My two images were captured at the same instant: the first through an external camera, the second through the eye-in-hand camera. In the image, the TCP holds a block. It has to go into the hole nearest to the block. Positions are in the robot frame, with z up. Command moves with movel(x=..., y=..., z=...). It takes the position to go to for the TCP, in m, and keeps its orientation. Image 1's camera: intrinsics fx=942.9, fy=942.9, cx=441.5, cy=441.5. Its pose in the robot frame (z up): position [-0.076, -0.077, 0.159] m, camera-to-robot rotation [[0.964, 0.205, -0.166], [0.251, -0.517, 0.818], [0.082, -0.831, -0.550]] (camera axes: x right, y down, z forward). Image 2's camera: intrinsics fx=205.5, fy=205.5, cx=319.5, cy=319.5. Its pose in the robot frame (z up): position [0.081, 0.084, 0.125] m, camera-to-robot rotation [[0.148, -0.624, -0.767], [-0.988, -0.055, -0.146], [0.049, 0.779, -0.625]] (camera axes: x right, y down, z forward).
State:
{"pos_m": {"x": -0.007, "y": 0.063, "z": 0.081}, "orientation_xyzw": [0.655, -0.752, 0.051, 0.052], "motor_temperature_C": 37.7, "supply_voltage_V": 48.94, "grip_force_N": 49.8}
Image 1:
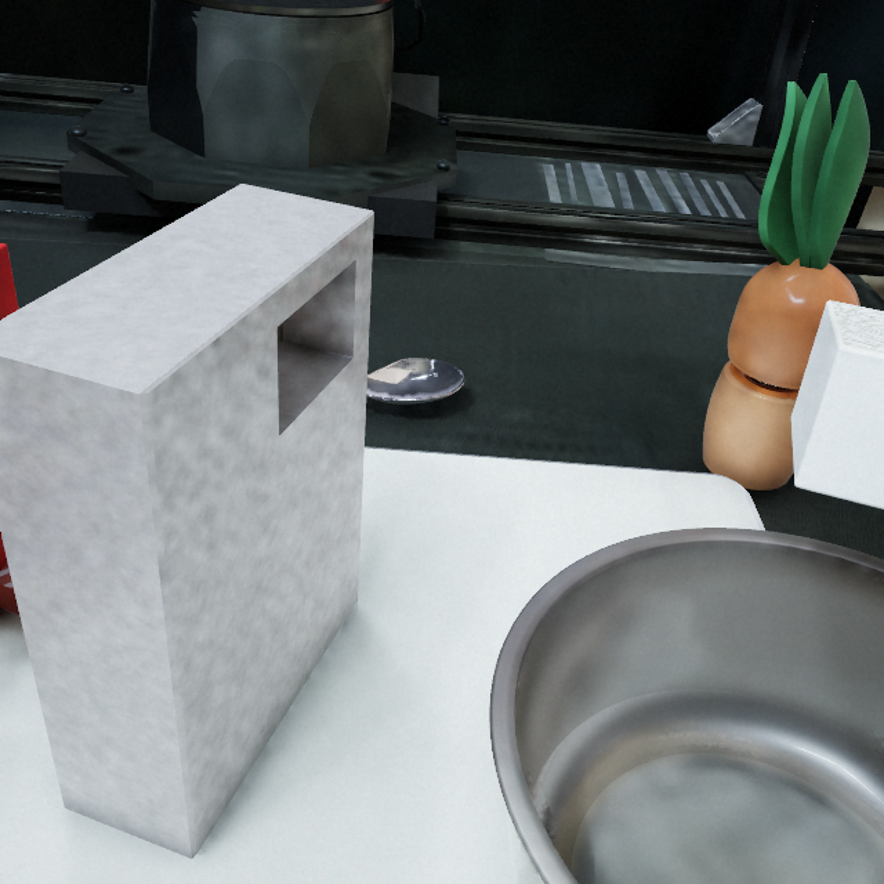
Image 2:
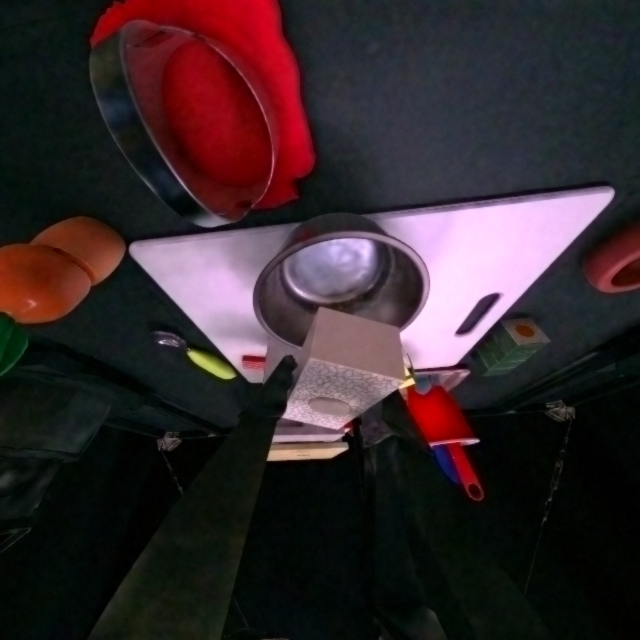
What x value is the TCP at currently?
-0.007 m
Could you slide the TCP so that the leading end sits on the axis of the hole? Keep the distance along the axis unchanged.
movel(x=-0.007, y=0.069, z=0.063)
